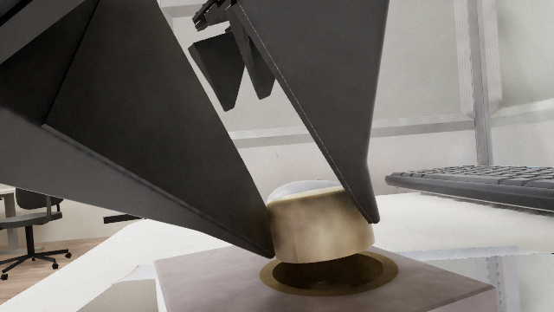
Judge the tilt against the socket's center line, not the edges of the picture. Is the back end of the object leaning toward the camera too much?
No
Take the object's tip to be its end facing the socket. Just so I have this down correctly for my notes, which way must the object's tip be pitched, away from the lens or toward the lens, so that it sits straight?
Away
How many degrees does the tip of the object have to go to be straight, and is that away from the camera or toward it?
3°, away from the camera
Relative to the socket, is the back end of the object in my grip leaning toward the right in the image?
No
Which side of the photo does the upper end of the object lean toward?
The left.
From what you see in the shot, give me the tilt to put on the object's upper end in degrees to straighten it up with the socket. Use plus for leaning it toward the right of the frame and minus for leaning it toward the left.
6°
